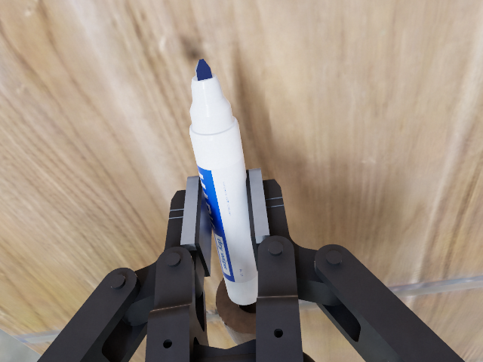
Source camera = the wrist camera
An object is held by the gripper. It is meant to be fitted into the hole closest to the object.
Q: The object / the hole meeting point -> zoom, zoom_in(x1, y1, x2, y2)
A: zoom_in(180, 180, 350, 350)
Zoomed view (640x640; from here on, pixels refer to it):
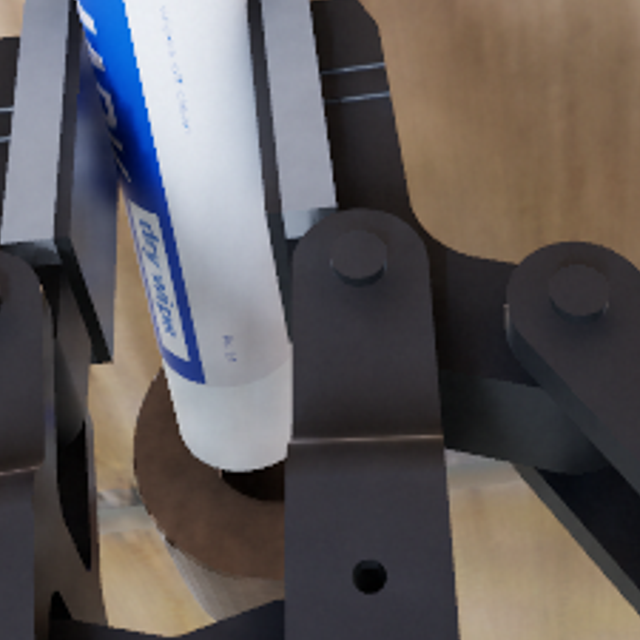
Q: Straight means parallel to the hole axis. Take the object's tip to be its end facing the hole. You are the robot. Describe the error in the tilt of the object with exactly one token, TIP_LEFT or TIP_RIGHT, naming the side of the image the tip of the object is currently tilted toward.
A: TIP_LEFT
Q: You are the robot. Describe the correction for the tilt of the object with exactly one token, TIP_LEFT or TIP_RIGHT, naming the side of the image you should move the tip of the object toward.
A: TIP_RIGHT
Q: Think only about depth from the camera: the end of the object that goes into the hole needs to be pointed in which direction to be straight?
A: Away from the camera
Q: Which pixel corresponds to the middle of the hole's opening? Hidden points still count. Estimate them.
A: x=280, y=430
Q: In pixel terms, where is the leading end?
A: x=246, y=415
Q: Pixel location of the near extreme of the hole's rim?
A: x=304, y=496
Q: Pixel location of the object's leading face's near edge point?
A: x=266, y=468
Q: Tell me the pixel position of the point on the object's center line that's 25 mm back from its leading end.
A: x=220, y=285
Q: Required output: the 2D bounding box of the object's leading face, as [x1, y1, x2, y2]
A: [179, 363, 313, 471]
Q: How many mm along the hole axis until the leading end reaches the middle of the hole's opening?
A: 6 mm
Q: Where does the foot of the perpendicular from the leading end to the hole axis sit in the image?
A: x=272, y=409
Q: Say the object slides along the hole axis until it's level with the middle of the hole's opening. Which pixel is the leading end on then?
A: x=253, y=436
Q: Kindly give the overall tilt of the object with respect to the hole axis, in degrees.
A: 12
